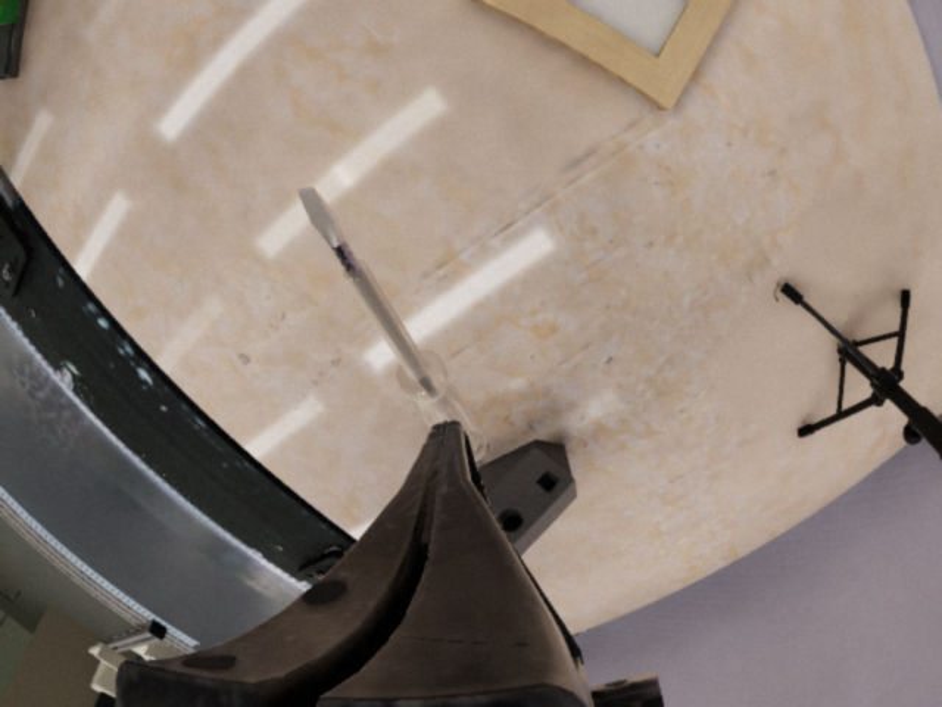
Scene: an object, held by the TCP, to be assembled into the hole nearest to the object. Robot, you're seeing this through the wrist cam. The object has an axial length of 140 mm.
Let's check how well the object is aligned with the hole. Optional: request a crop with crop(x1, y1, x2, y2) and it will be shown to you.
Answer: crop(420, 350, 610, 540)
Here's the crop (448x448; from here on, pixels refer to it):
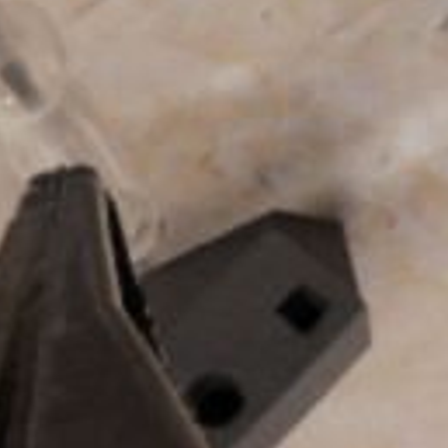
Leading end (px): (124, 237)
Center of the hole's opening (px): (214, 399)
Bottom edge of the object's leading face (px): (125, 272)
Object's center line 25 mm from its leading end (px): (93, 191)
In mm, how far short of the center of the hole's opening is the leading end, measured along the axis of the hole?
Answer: Can't tell exactly from this far: roughly 115 to 147 mm. A closer look would help.
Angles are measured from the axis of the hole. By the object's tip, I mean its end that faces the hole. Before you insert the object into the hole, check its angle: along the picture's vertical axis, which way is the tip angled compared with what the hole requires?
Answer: Up
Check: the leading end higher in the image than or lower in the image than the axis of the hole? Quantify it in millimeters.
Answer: 0.3 mm higher
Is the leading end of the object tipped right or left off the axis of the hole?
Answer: Left
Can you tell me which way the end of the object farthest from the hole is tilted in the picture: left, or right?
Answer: Right
